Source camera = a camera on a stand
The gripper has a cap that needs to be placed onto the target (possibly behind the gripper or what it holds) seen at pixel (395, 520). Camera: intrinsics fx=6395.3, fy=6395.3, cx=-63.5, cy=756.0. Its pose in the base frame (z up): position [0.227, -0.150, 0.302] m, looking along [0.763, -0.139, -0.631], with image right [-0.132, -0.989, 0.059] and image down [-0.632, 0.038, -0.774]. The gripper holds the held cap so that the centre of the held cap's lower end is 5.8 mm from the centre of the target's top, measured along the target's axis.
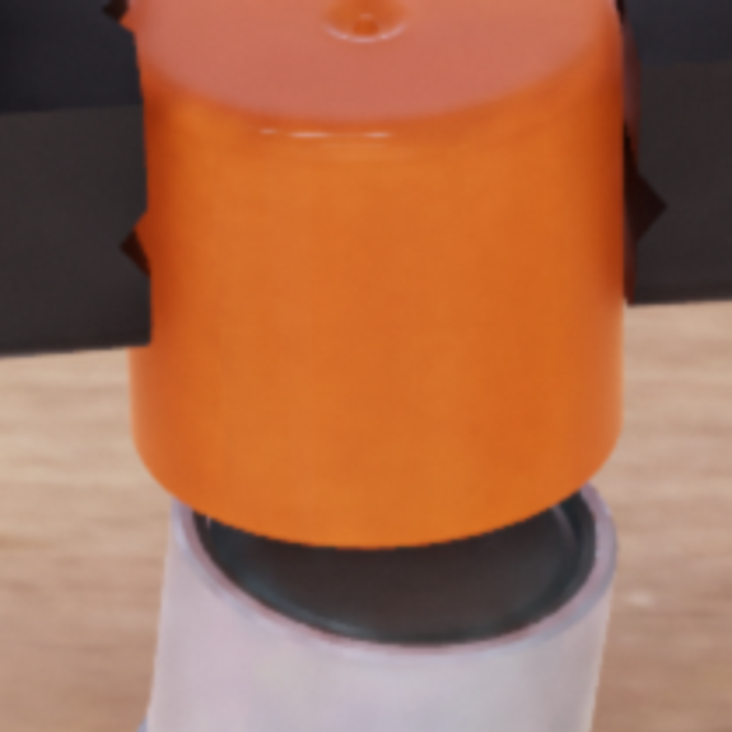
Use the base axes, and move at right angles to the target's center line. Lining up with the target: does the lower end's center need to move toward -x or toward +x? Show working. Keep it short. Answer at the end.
Move to the right ≈ 1.7 mm, along [-0.26, -0.97, 0.00]
Move further from the camera ≈ -1.2 mm, along [0.97, -0.26, 0.00]
x: 1.7 × -0.26 + -1.2 × 0.97 = -1.6 mm
Answer: -x

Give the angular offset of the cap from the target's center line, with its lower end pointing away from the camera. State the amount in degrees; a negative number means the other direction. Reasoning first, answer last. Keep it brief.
If it were straight, the cap would be seen about 54° from end-on
It's seen about 59° from end-on
Its upper end leans 59 - 54 = 5° further from the camera, so its lower end points nearer to the camera
Answer: -5

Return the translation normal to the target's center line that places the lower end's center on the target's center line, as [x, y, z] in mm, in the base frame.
[-1.6, -1.4, 0.0]

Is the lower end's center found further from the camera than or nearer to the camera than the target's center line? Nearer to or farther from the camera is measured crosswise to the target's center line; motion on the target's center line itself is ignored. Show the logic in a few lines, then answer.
Lower end at (376, 417), target at (395, 520)
Gap along the axis ≈ 5.8 mm
Pushed straight on, it lands at (365, 503)
Its miss has a component of 12.6 px further from the camera
Scale that way ≈ 10.94 px/mm
Offset = 12.6 / 10.94 = 1.2 mm
Answer: Further

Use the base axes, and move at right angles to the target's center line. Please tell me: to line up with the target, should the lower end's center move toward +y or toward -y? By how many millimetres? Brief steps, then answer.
Move to the right ≈ 1.7 mm, along [-0.26, -0.97, 0.00]
Move further from the camera ≈ -1.2 mm, along [0.97, -0.26, 0.00]
y: 1.7 × -0.97 + -1.2 × -0.26 = -1.3 mm
Answer: -y, 1.3 mm

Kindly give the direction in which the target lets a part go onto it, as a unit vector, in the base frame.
[0.00, 0.00, -1.00]

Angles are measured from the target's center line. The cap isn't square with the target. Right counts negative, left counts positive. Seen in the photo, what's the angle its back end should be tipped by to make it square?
-8°

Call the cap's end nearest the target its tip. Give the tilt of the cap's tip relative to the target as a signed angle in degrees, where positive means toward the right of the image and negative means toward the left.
+8°
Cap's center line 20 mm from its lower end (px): (367, 89)
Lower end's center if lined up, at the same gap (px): (407, 434)
